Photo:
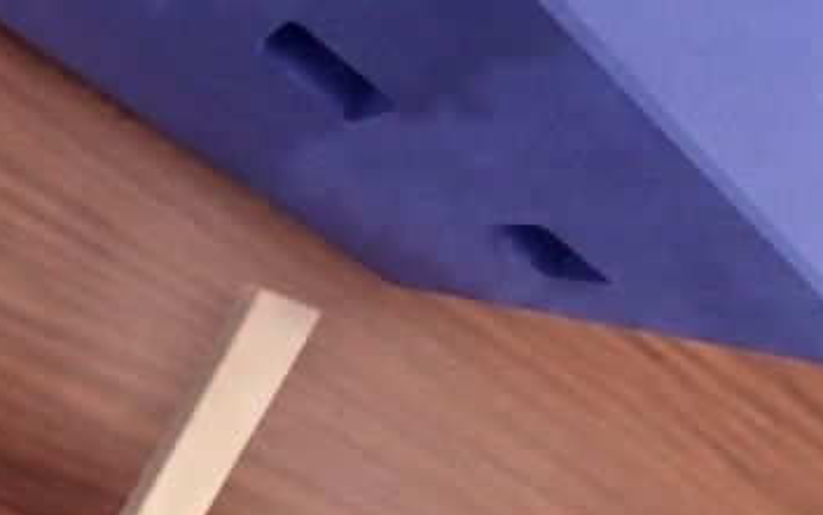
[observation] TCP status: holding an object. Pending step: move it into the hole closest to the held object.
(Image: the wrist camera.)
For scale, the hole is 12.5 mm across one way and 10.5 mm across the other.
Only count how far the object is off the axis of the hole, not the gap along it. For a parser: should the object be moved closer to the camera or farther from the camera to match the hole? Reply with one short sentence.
It should be moved closer to the camera.
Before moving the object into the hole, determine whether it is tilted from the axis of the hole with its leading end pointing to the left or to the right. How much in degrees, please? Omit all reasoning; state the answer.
0°
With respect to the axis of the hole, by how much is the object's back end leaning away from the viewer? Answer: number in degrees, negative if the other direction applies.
-2
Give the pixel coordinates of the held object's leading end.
x=287, y=292
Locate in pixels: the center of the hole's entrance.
x=324, y=77
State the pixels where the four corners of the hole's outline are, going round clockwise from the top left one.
x=253, y=48, x=292, y=17, x=401, y=107, x=349, y=124
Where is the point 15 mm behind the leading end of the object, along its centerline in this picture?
x=221, y=413
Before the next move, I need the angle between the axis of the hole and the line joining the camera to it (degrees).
70
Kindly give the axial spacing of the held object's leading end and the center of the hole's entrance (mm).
18.2
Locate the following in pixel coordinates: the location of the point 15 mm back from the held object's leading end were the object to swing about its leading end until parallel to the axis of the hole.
x=220, y=412
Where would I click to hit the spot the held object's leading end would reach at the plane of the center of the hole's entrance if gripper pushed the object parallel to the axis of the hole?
x=376, y=131
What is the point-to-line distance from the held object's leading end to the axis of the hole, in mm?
8.5
